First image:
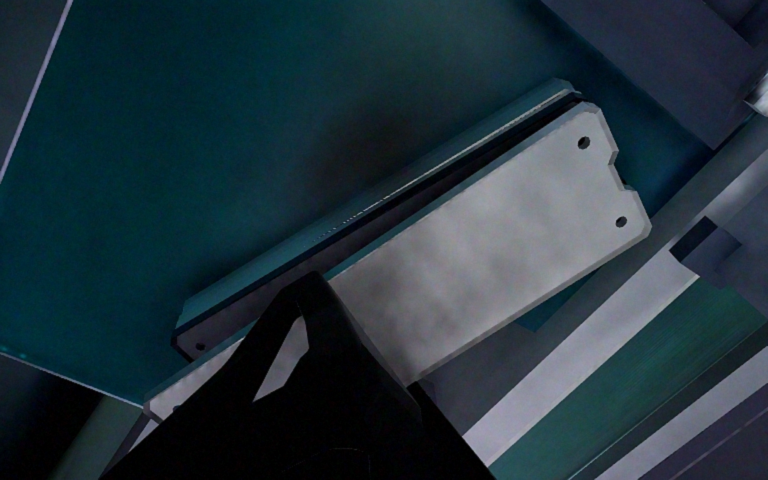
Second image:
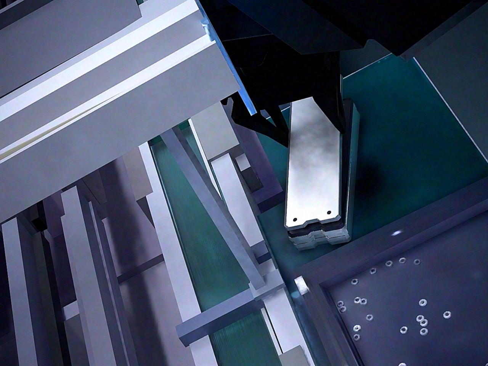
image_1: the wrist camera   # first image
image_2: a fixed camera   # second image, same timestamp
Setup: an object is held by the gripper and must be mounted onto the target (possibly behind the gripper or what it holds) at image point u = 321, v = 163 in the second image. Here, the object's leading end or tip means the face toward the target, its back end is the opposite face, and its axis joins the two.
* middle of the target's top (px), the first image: x=394, y=281
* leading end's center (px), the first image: x=396, y=311
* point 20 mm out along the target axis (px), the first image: x=397, y=317
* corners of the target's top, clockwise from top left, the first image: x=164, y=339, x=583, y=89, x=643, y=218, x=256, y=420
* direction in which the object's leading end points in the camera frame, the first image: [-0.18, -0.45, 0.87]
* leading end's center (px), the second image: x=315, y=150
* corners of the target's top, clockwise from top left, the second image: x=302, y=108, x=352, y=97, x=343, y=225, x=286, y=236
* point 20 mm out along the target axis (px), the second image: x=313, y=148
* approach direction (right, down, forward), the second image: [0.39, 0.67, 0.64]
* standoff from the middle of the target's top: 17.9 mm
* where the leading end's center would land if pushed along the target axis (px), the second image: x=322, y=163
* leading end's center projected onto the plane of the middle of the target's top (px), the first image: x=393, y=279

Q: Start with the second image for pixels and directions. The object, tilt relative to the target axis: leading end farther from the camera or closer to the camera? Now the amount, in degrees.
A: farther, 7°

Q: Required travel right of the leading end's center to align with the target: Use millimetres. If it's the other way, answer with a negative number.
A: -0.6

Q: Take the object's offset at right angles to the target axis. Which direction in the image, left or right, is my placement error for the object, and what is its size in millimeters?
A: Right, 0.6 mm

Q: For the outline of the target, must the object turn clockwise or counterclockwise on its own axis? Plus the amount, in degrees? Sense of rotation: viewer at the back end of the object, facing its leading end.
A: 0°

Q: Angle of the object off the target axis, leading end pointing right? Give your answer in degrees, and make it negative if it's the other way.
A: +5

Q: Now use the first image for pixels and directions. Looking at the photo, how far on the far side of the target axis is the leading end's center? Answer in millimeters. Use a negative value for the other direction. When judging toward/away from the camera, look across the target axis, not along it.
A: -0.8

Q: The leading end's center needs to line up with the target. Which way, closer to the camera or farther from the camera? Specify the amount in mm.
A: farther, 0.8 mm

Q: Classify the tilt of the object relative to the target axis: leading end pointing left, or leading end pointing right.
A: left

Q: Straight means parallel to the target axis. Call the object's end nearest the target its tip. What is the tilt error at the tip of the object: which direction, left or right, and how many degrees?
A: Left, 8°
